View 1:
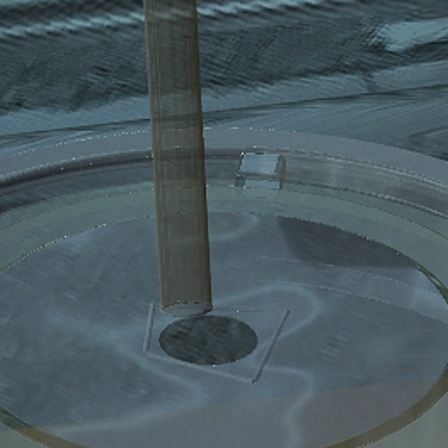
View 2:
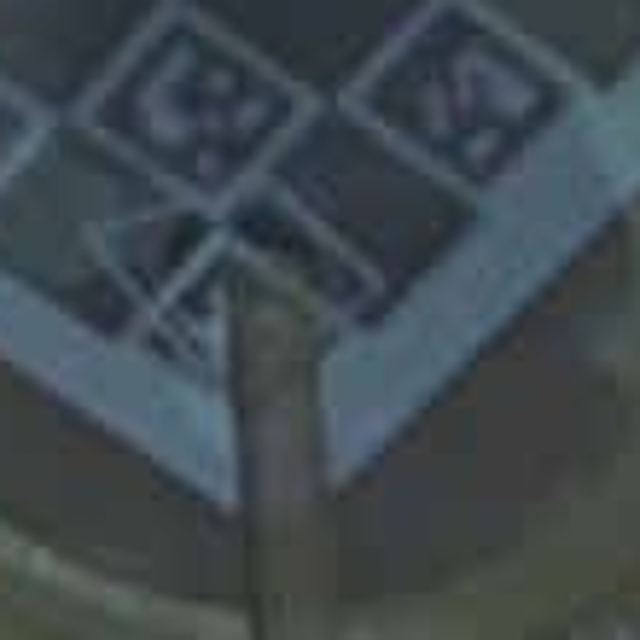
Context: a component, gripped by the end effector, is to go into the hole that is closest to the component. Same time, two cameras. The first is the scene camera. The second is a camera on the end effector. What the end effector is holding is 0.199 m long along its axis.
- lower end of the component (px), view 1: (186, 309)
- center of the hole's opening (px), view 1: (221, 335)
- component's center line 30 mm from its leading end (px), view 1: (172, 51)
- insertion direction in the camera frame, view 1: [0.04, 0.86, 0.50]
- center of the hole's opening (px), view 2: (221, 288)
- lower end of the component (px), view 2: (265, 285)
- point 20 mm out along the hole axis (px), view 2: (175, 440)
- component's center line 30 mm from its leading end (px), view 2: (292, 577)
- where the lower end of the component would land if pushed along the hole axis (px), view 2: (271, 264)
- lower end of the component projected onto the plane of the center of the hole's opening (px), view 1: (187, 330)
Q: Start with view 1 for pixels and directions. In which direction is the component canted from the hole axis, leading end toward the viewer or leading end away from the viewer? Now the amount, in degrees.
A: toward, 14 degrees
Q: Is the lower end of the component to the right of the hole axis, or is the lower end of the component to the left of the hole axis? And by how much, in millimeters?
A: left, 3.9 mm
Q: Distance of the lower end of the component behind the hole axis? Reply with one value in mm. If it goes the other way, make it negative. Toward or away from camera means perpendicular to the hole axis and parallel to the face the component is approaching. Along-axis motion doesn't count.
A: 1.4
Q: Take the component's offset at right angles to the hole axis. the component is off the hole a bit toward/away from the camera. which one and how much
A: away, 1.4 mm
